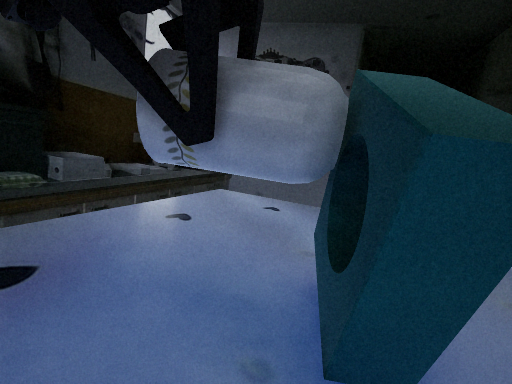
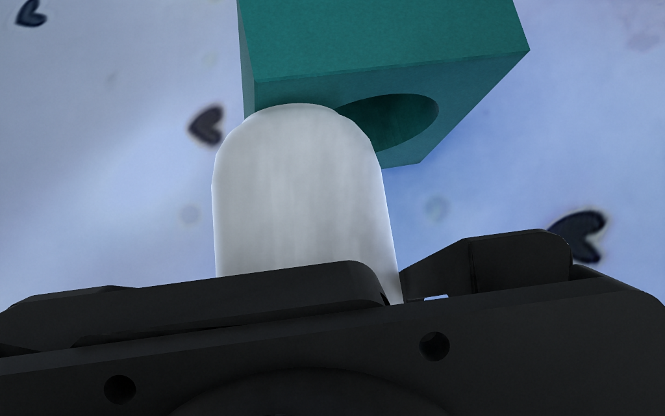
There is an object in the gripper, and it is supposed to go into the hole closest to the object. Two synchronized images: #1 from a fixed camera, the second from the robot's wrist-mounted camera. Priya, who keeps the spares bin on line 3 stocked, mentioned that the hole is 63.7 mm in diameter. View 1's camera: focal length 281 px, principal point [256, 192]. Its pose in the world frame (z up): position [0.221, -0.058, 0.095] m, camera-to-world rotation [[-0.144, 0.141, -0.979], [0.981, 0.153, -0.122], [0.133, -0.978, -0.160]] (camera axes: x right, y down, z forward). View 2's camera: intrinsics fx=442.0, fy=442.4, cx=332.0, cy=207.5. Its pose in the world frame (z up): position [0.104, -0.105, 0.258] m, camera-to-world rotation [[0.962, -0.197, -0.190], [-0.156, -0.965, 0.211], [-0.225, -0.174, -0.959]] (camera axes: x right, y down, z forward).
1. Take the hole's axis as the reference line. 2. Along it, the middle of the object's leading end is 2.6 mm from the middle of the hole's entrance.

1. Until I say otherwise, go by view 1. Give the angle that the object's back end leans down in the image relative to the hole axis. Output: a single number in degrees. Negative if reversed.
-1

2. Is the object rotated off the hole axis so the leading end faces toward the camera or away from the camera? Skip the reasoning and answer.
Toward

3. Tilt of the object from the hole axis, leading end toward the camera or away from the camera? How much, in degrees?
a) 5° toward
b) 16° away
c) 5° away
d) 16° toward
a

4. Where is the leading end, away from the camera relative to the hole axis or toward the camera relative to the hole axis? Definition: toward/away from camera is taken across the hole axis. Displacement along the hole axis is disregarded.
Away
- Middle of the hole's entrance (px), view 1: [343, 202]
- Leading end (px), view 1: [339, 134]
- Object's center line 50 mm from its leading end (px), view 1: [248, 120]
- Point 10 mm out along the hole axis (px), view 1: [321, 199]
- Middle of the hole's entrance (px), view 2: [366, 131]
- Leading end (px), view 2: [291, 127]
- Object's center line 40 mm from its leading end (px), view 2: [303, 230]
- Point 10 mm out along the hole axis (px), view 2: [372, 152]
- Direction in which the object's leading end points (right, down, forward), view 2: [-0.13, -0.97, 0.23]
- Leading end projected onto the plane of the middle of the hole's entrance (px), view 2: [290, 120]
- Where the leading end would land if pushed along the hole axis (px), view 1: [344, 134]
